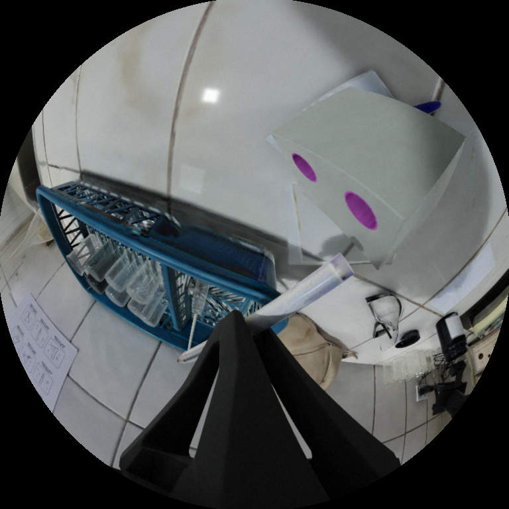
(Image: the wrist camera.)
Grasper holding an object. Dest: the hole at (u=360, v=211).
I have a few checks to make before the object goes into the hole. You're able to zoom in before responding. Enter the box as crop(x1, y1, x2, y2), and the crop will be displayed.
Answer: crop(250, 170, 460, 380)
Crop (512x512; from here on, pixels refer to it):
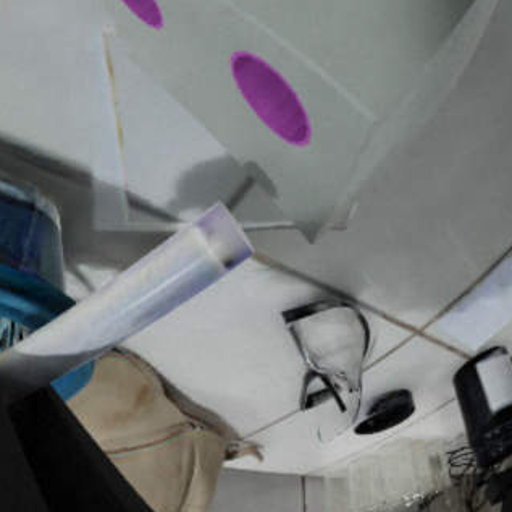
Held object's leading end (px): (237,226)
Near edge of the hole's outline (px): (282,80)
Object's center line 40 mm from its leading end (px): (17,372)
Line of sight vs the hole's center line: 67°
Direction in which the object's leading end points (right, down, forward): [0.66, -0.60, -0.45]
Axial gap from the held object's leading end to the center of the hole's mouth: 1.20 cm
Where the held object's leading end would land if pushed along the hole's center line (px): (305,166)
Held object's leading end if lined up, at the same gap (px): (196,162)
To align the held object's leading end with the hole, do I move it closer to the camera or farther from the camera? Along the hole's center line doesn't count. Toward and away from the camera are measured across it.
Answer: Closer
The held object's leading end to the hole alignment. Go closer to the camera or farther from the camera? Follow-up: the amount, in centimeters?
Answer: Closer, 0.48 cm
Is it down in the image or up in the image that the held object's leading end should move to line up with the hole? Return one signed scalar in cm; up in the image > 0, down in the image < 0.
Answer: 0.89
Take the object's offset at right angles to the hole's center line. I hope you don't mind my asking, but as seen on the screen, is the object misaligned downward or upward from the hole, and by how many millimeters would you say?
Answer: Downward, 8.9 mm
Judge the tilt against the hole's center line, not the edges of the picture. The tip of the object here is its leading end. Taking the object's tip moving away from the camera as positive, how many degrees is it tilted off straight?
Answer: -15°
